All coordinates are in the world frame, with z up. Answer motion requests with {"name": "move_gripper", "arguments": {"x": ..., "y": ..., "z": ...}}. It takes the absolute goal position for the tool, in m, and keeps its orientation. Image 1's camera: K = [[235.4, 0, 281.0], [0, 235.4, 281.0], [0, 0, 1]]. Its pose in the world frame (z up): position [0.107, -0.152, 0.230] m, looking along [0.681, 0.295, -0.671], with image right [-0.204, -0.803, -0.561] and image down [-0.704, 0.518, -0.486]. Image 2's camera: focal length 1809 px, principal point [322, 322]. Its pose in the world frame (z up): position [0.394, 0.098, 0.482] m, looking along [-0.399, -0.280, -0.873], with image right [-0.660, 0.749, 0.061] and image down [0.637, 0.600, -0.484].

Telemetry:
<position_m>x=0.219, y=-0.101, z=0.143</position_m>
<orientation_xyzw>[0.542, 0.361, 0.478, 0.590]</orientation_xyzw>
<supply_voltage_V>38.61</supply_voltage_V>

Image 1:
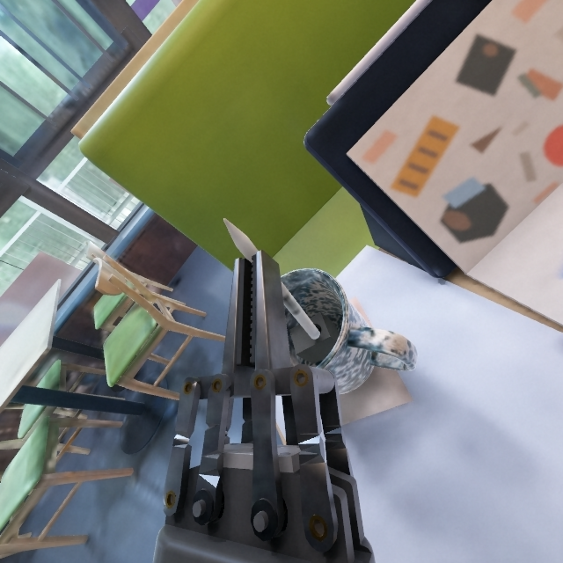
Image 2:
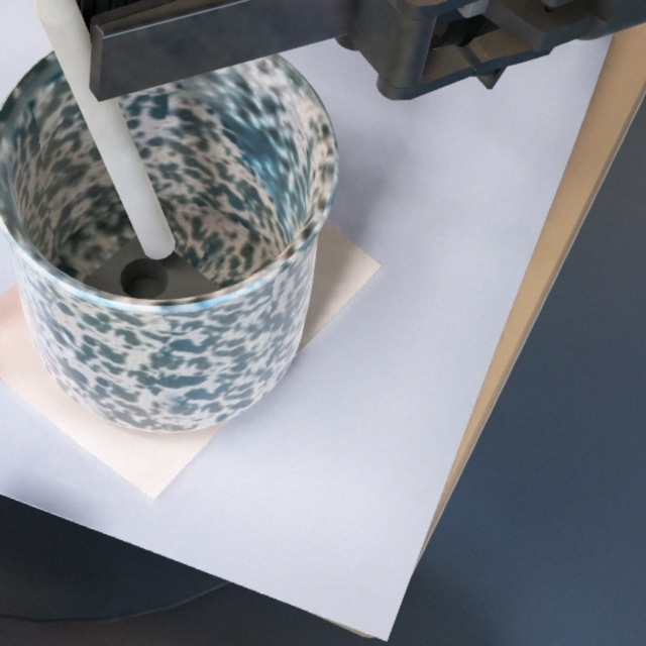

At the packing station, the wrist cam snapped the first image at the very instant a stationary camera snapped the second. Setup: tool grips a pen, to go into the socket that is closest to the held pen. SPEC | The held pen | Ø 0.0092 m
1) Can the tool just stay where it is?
{"name": "move_gripper", "arguments": {"x": 0.219, "y": -0.101, "z": 0.143}}
